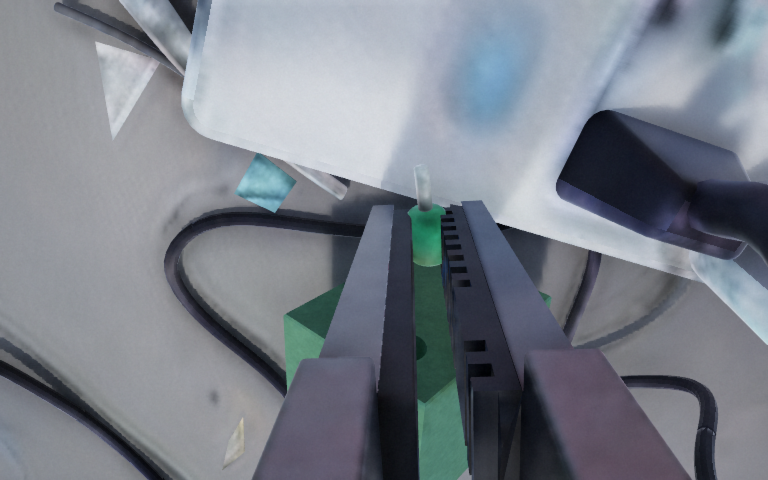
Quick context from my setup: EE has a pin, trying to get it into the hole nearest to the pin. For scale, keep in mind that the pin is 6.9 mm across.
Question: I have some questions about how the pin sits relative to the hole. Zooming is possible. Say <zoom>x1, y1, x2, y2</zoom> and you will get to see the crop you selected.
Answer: <zoom>260, 110, 560, 410</zoom>
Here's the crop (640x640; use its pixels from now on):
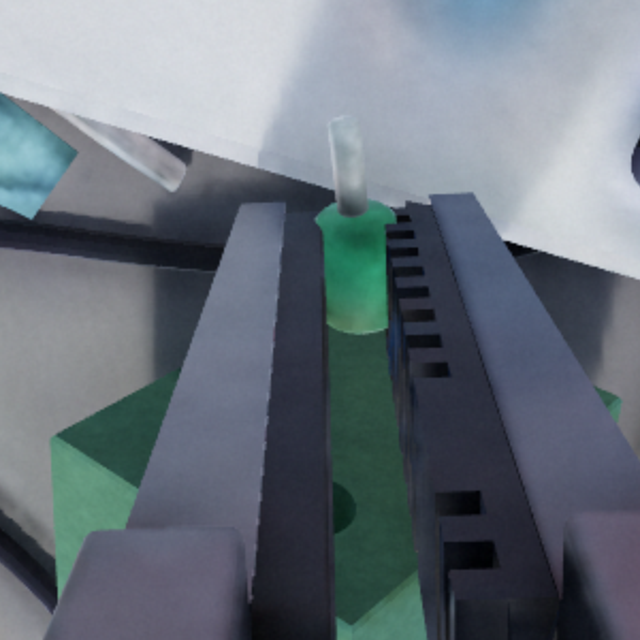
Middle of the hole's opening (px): (307, 505)
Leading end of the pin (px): (364, 315)
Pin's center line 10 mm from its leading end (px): (352, 201)
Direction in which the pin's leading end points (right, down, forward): [0.13, 0.88, 0.45]
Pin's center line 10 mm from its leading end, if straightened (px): (375, 202)
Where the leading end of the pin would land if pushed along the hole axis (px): (345, 506)
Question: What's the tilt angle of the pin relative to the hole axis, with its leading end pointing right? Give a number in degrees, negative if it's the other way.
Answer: 10
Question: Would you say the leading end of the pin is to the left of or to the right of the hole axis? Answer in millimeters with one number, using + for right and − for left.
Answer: 3
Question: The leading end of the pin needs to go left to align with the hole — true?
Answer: Yes
